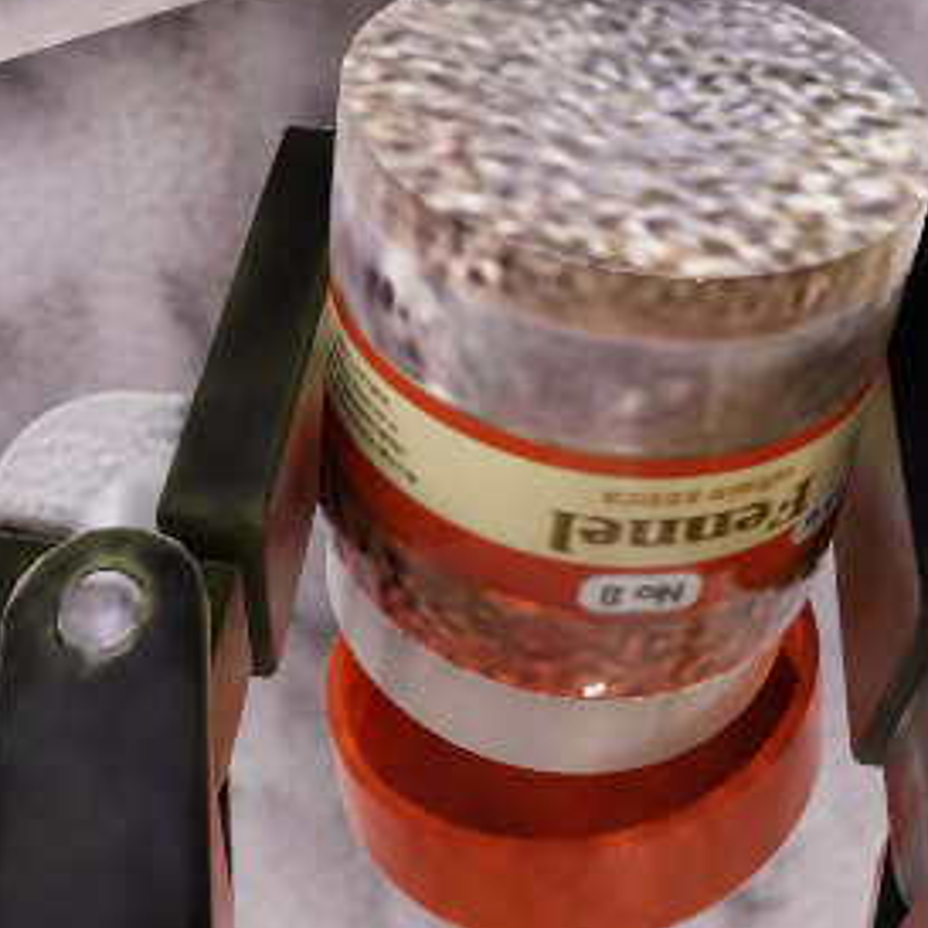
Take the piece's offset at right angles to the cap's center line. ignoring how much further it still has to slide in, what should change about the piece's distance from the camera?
make it closer
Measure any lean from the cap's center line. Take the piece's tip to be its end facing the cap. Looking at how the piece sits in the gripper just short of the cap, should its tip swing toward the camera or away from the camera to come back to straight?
Its tip should swing 10.9° toward the camera.
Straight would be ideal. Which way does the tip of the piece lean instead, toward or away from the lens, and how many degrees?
Away from the lens, 10.9°
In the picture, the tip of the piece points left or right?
left
